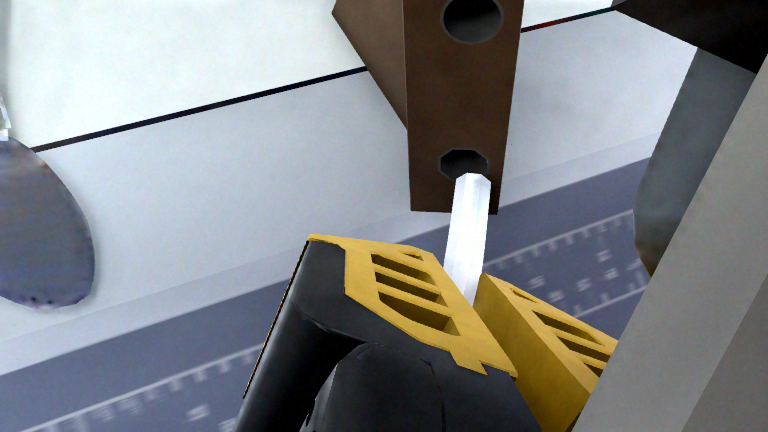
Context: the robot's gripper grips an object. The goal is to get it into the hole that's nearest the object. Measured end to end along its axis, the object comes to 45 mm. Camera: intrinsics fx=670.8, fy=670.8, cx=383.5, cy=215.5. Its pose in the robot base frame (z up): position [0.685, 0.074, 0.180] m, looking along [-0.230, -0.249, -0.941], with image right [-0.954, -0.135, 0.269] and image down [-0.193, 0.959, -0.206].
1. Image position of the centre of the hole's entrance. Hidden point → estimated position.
(463, 165)
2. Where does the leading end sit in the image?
(473, 184)
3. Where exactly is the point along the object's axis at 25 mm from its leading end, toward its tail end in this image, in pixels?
(458, 276)
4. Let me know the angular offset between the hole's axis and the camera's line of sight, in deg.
48°
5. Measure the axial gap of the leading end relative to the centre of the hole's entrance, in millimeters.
4 mm
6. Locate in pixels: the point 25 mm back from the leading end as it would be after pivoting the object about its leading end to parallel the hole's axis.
(471, 277)
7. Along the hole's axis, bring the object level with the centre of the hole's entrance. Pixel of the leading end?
(473, 171)
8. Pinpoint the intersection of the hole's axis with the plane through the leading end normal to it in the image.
(463, 179)
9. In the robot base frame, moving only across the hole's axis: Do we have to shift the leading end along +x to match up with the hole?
Yes
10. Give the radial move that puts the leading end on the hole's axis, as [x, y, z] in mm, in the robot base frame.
[2.9, -0.6, 0.7]
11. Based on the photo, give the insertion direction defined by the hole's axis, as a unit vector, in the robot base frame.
[-0.08, -0.92, -0.38]
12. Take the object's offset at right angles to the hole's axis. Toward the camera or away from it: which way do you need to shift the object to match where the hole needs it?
Toward
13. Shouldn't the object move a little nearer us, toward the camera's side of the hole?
Yes
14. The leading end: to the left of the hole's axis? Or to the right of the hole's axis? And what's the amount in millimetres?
Right, 2 mm
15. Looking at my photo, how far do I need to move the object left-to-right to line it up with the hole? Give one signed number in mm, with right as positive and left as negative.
-2 mm
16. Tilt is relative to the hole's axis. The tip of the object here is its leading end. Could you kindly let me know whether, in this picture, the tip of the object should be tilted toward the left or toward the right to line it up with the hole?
The tip should be tilted toward the left.
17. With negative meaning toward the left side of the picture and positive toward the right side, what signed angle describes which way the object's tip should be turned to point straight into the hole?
-6°
